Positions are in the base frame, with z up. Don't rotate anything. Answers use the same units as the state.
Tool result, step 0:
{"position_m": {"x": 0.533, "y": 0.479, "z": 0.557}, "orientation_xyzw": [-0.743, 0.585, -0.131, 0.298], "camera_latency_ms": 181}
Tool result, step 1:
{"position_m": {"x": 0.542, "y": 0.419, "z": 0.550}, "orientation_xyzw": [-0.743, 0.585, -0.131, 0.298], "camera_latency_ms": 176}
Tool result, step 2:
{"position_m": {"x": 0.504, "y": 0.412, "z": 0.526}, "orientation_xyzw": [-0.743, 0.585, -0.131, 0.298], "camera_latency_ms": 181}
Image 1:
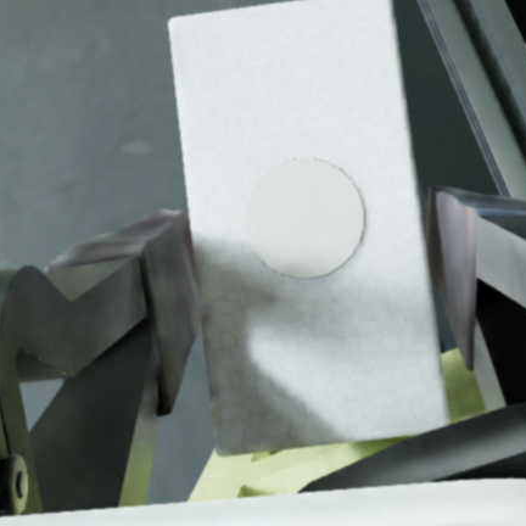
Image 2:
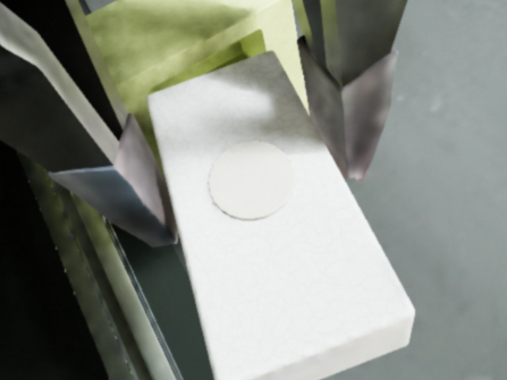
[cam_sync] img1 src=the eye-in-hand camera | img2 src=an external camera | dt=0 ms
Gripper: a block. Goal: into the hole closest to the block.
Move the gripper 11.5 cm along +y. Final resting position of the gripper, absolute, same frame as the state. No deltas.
{"x": 0.504, "y": 0.527, "z": 0.526}
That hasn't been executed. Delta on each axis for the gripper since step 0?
{"x": -0.029, "y": -0.067, "z": -0.031}
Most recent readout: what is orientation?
[-0.743, 0.585, -0.131, 0.298]
